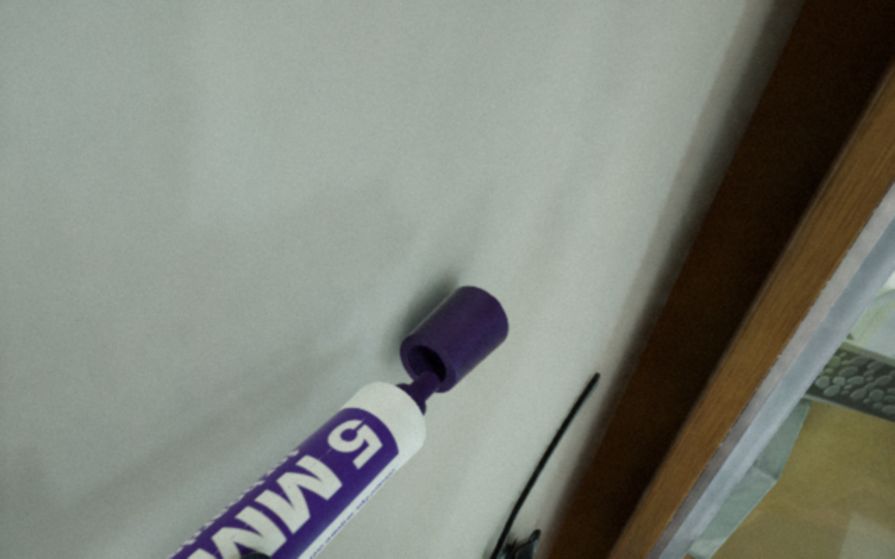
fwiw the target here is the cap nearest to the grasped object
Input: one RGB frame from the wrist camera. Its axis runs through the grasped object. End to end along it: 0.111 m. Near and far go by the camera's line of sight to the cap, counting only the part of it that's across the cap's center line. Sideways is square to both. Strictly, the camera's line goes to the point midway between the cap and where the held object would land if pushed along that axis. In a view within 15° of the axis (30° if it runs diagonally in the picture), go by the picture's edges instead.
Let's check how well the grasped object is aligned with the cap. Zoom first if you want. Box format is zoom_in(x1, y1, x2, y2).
zoom_in(350, 260, 600, 510)
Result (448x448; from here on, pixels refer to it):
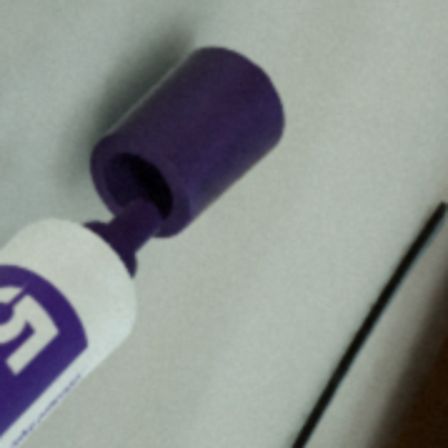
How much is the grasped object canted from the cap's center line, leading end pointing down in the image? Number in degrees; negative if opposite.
0
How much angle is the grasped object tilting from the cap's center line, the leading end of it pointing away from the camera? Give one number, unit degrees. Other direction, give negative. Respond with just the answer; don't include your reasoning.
10
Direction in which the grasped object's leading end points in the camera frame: [0.46, -0.35, 0.82]
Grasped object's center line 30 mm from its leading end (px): [19, 334]
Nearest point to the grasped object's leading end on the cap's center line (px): [103, 220]
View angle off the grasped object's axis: 41°
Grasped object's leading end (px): [152, 209]
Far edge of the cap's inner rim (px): [119, 206]
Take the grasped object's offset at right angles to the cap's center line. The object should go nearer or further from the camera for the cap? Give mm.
Further, 9 mm.
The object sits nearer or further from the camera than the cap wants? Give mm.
Nearer, 9 mm.
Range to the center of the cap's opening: 18.5 cm
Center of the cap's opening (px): [137, 188]
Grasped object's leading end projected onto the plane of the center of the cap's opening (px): [186, 176]
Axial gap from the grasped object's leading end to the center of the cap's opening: 8 mm
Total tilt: 10°
